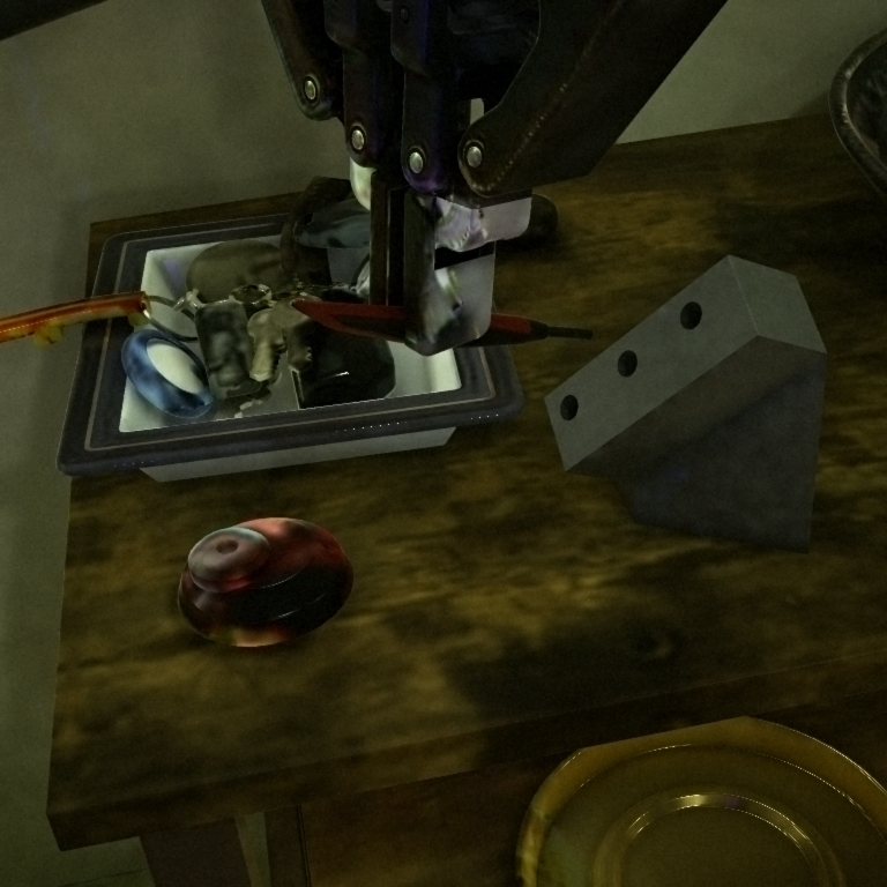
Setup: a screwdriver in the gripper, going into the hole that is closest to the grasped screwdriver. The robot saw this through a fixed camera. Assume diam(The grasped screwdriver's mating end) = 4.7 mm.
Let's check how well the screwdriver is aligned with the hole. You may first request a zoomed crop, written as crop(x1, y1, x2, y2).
crop(480, 220, 700, 440)
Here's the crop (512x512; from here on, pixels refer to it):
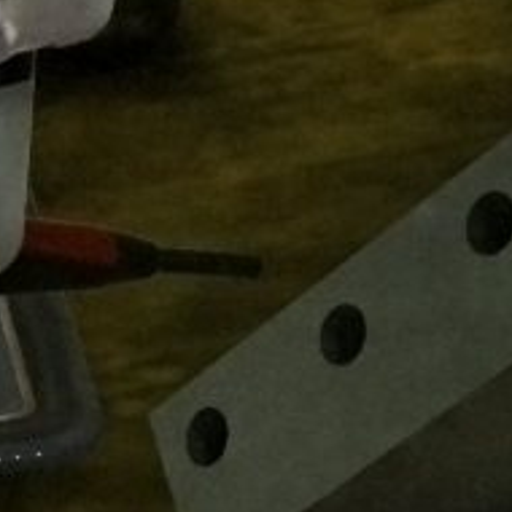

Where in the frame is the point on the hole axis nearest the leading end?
[214, 306]

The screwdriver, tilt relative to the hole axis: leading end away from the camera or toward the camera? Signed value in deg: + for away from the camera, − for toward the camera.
+4

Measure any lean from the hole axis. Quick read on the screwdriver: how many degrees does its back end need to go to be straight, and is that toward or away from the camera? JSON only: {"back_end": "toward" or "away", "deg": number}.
{"back_end": "away", "deg": 4}

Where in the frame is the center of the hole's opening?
[342, 334]

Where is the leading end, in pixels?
[252, 266]

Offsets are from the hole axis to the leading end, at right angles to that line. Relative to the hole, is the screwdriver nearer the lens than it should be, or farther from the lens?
Nearer

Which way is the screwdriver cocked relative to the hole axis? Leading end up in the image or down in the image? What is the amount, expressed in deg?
up, 6°

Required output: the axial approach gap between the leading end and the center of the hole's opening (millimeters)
20.4 mm

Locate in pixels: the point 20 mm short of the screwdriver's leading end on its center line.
[123, 255]

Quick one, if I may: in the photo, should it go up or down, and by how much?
Down, 5.2 mm

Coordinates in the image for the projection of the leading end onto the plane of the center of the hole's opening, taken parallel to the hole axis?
[380, 296]

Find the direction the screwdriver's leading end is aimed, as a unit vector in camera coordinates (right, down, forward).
[0.75, 0.00, 0.66]
